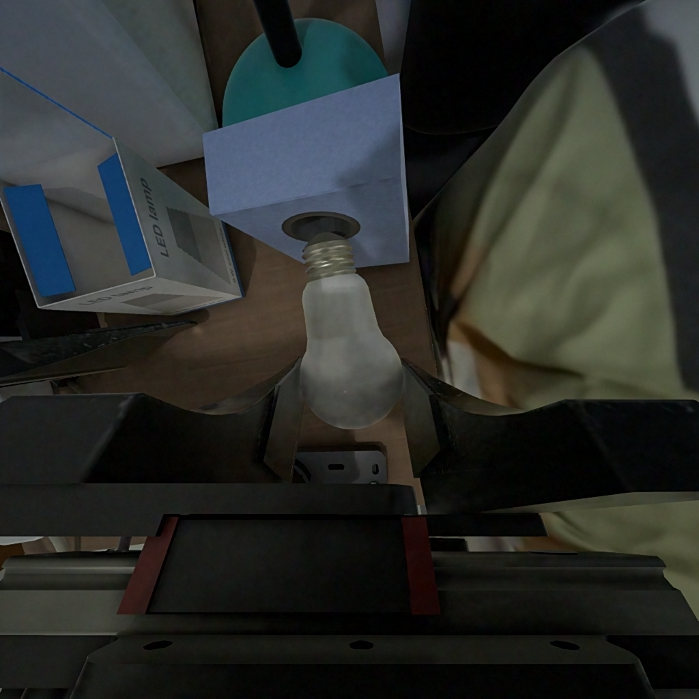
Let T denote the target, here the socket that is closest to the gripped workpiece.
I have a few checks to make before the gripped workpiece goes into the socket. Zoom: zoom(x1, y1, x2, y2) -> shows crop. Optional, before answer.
zoom(200, 200, 470, 470)
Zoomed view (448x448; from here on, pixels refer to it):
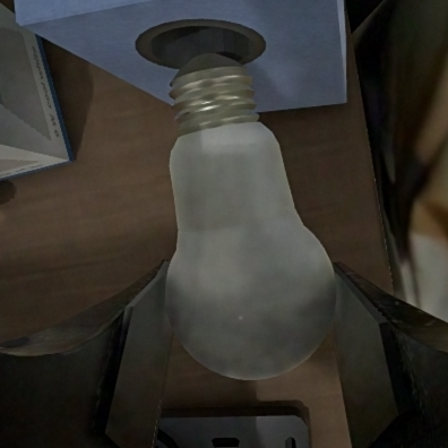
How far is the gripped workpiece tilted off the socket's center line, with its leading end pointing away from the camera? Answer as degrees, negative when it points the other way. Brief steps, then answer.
If it were straight, the gripped workpiece would be seen about 70° from end-on
It's seen about 76° from end-on
Its back end leans 76 - 70 = 6° further from the camera, so its leading end points nearer to the camera
=> -6
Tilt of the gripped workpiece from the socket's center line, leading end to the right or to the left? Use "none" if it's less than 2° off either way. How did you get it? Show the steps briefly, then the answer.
Leading end at (205, 57)
50 mm back along its center line: (236, 219)
If it were straight, that would be at (213, 224)
The difference has a component of 23.9 px to the right
At about 3.13 px/mm, that's 23.9 / 3.13 = 7.6 mm
Its back end leans asin(7.6 / 50) = 9° that way, so its leading end points to the left
=> Left
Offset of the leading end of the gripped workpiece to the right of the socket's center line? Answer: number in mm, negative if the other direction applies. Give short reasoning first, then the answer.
Leading end at (205, 57), socket at (201, 49)
Gap along the axis ≈ 1.8 mm
Pushed straight in, it lands at (204, 51)
Its miss has a component of 3.1 px to the right
Scale that way ≈ 3.37 px/mm
Offset = 3.1 / 3.37 = 0.9 mm
=> 0.9
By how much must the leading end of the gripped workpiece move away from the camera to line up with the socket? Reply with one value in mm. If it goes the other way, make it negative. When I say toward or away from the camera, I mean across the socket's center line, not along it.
-1.6
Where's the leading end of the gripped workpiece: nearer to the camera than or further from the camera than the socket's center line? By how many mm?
1.6 mm further
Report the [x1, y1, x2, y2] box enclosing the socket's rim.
[148, 25, 253, 67]
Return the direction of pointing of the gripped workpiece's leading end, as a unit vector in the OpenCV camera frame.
[-0.18, -0.96, -0.21]
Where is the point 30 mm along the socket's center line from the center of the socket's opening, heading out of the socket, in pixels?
(206, 152)
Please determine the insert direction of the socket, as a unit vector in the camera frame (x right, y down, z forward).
[-0.04, -0.99, -0.10]
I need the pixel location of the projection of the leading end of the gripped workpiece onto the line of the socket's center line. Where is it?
(202, 55)
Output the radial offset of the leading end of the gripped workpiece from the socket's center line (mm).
1.8
